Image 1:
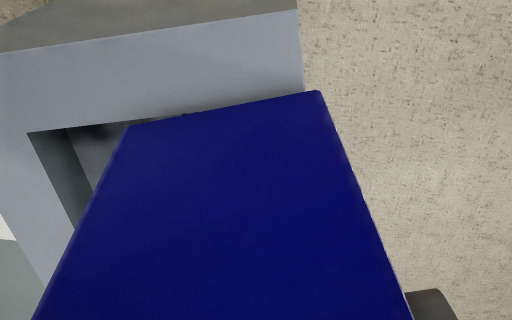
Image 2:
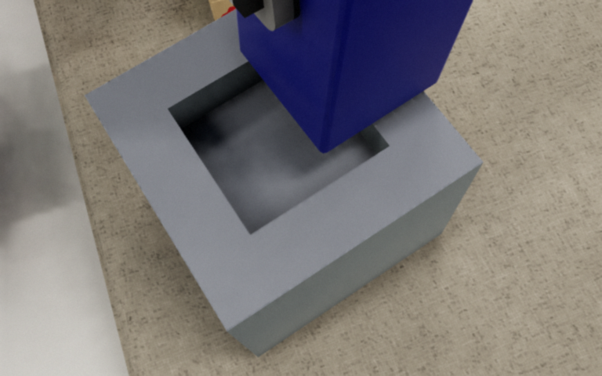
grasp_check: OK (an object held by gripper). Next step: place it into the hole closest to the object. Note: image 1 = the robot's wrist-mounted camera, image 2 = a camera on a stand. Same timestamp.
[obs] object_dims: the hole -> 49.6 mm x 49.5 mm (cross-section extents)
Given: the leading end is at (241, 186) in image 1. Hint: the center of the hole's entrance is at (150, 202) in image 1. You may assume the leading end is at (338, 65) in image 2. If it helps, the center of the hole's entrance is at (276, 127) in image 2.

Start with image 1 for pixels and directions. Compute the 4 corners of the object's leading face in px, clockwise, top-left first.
(123, 124), (321, 86), (339, 237), (180, 263)

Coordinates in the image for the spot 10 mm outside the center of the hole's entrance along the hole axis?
(139, 227)

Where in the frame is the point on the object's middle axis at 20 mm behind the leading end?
(241, 243)

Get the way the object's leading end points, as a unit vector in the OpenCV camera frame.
[-0.03, -0.54, 0.84]

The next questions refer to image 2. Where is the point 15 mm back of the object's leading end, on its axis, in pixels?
(342, 36)

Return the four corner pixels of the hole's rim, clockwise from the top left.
(166, 108), (299, 30), (390, 146), (249, 235)

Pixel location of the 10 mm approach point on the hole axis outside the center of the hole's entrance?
(273, 112)

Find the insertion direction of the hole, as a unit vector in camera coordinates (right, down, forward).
[0.05, 0.34, 0.94]

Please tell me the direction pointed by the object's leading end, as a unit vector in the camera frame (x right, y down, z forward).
[-0.03, 0.37, 0.93]

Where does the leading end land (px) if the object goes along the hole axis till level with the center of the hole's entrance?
(338, 72)

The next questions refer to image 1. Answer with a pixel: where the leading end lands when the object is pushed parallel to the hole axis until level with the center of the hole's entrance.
(242, 177)

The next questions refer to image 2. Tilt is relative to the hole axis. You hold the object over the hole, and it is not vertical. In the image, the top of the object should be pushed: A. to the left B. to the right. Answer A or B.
A

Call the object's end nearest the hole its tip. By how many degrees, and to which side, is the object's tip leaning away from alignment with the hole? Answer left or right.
5 degrees, left

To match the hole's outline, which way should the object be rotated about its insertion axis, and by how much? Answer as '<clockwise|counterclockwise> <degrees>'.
clockwise 2

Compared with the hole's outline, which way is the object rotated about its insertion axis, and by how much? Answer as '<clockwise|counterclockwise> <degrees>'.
counterclockwise 2

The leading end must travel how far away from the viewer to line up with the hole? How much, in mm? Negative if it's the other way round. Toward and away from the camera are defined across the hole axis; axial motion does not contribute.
-17.4

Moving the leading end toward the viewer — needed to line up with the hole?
yes

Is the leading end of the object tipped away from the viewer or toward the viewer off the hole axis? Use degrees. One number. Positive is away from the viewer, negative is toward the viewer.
-2

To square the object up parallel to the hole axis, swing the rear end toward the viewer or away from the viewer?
toward

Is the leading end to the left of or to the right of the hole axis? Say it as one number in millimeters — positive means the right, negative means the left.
20.3

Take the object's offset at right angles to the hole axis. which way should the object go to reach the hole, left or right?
left

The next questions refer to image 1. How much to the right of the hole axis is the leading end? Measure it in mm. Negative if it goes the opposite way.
21.2

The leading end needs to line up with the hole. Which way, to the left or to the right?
left
